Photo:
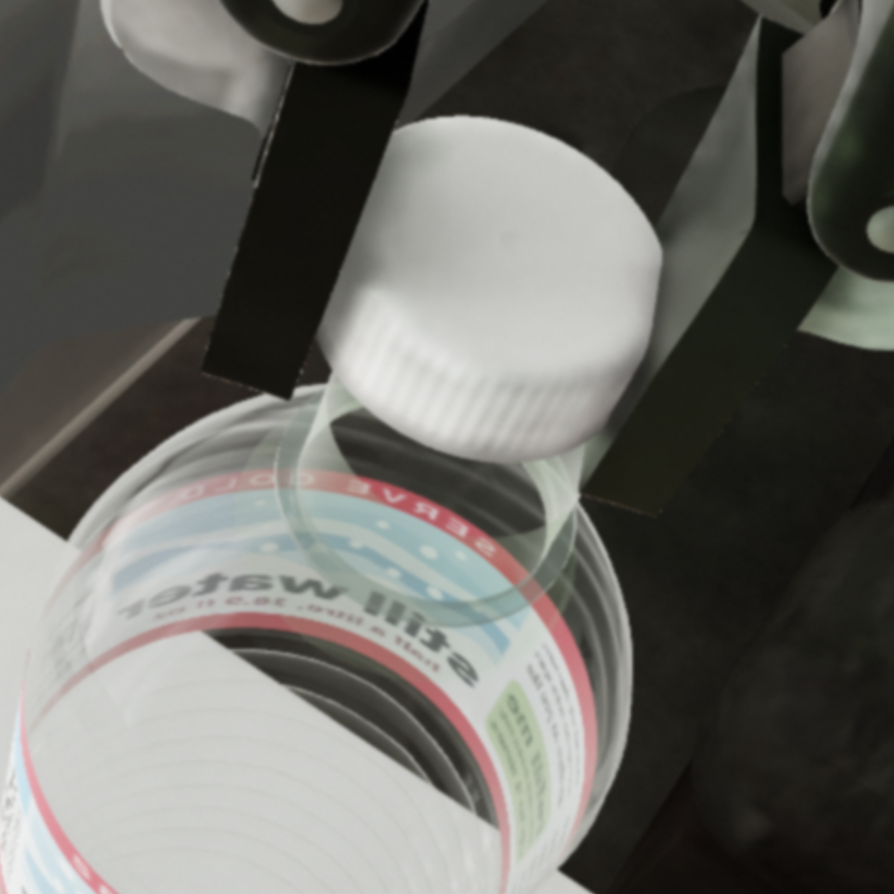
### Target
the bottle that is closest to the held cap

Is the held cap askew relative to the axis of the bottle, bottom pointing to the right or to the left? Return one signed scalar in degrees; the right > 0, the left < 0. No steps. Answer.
-1

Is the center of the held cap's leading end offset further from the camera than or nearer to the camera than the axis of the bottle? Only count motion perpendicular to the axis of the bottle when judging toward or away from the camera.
Further

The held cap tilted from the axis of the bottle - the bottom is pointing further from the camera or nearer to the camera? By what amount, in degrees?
2 degrees further

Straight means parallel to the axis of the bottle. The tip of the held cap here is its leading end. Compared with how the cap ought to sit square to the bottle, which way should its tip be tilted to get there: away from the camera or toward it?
Toward it

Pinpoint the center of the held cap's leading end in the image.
(475, 324)

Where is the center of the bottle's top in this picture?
(433, 488)

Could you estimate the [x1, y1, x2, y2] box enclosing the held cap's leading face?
[308, 194, 629, 462]

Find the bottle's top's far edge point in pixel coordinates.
(480, 383)

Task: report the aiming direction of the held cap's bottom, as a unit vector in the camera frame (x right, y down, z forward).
[-0.44, 0.47, 0.77]

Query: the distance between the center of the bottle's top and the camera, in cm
16.9 cm

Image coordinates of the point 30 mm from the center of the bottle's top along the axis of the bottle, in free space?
(528, 285)

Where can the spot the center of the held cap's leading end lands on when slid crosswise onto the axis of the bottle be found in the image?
(500, 346)

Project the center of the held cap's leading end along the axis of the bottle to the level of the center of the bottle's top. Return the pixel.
(411, 468)

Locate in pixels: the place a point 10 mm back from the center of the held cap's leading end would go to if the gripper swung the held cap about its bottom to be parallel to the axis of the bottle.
(510, 247)
